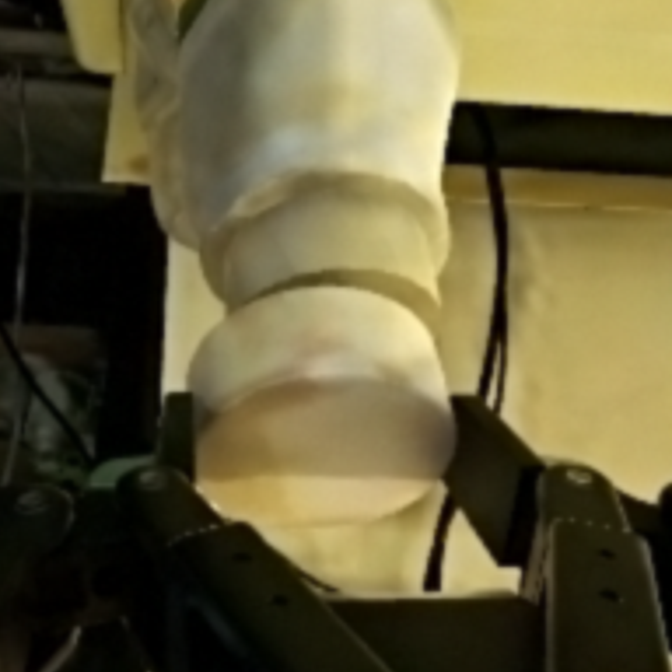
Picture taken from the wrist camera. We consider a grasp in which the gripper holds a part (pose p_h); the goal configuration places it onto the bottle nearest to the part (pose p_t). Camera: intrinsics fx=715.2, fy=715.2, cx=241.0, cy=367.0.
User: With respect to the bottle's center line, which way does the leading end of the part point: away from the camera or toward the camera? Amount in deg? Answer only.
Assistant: 11° away
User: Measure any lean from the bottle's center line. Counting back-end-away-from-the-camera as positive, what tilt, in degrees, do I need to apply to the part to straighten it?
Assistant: 11 degrees
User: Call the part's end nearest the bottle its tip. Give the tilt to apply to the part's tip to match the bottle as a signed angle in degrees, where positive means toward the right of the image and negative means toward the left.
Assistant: +2°
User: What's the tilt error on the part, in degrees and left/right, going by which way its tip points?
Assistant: 2° left
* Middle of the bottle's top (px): [333, 336]
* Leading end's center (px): [310, 376]
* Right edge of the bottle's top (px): [444, 324]
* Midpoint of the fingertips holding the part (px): [316, 422]
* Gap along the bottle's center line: 11 mm
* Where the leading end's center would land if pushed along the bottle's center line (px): [306, 338]
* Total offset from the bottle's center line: 7 mm
